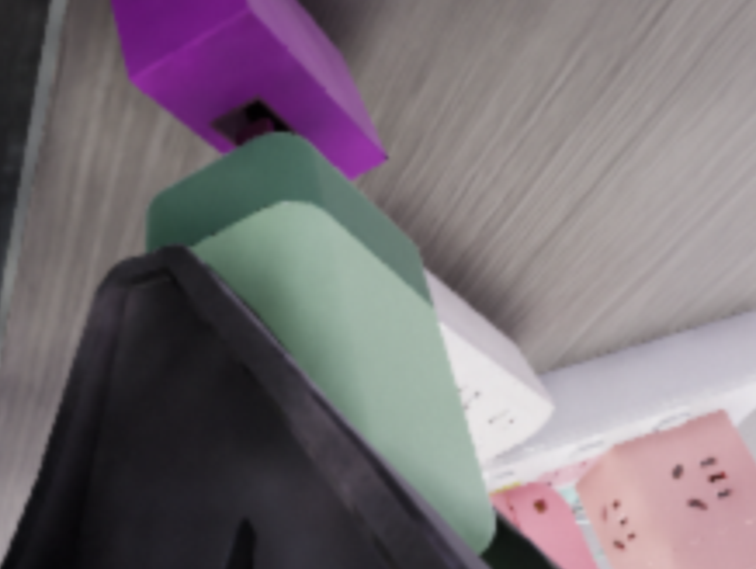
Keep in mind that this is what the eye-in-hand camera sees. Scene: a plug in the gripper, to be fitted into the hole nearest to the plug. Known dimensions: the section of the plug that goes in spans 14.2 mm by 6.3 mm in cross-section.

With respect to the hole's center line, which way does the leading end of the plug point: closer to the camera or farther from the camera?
Farther

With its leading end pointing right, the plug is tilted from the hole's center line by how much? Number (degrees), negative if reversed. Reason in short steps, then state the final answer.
Leading end at (275, 146)
30 mm back along its center line: (301, 307)
If it were straight, that would be at (333, 313)
The difference has a component of 28.4 px left
At about 7.23 px/mm, that's 28.4 / 7.23 = 3.9 mm
Its rear end leans asin(3.9 / 30) = 7° that way, so its leading end points right
Answer: 7

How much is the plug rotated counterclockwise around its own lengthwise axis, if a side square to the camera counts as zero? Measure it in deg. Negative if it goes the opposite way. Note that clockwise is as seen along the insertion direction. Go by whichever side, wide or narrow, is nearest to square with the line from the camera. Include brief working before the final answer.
Across its leading end, its midline runs from (259, 155) to (291, 137)
Square to the camera, that would run from (256, 150) to (294, 143)
So it's rolled about 28° counterclockwise
Answer: 28

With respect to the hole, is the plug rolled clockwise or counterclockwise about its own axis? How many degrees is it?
4° counterclockwise
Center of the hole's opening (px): (260, 134)
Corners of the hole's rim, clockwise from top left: (214, 125), (258, 99), (304, 142), (263, 165)
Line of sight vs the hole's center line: 54°
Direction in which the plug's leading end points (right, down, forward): [-0.16, -0.66, 0.74]
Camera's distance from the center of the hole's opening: 14.7 cm
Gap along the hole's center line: 3.3 mm
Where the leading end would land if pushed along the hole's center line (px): (270, 131)
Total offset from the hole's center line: 1.6 mm
